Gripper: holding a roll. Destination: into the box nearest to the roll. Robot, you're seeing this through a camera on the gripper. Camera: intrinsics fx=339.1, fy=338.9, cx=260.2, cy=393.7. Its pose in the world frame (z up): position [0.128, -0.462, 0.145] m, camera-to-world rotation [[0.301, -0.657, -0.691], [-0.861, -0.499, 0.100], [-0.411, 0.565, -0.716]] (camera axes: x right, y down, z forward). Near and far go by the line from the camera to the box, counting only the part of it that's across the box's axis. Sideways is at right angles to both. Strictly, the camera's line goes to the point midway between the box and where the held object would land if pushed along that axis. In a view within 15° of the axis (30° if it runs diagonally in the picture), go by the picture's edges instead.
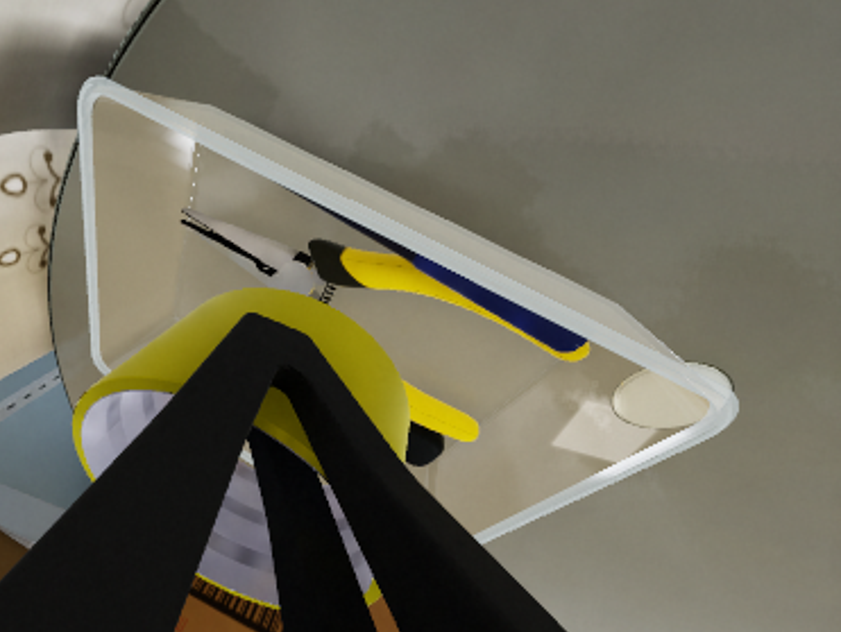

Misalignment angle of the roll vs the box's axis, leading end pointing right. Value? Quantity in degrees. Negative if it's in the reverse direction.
-1

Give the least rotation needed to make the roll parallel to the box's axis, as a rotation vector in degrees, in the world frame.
[-1, 0, 0]

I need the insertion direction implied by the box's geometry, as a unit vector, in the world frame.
[0.00, 0.00, -1.00]

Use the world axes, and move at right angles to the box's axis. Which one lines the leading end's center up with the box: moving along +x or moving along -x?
+x

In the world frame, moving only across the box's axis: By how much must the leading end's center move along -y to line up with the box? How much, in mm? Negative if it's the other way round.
+0.8

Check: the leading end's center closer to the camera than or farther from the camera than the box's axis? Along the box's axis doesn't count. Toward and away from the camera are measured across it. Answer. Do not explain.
farther
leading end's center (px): [277, 407]
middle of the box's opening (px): [293, 382]
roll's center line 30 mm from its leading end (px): [238, 471]
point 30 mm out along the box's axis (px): [255, 443]
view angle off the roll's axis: 45°
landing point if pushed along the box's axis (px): [279, 403]
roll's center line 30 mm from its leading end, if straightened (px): [237, 470]
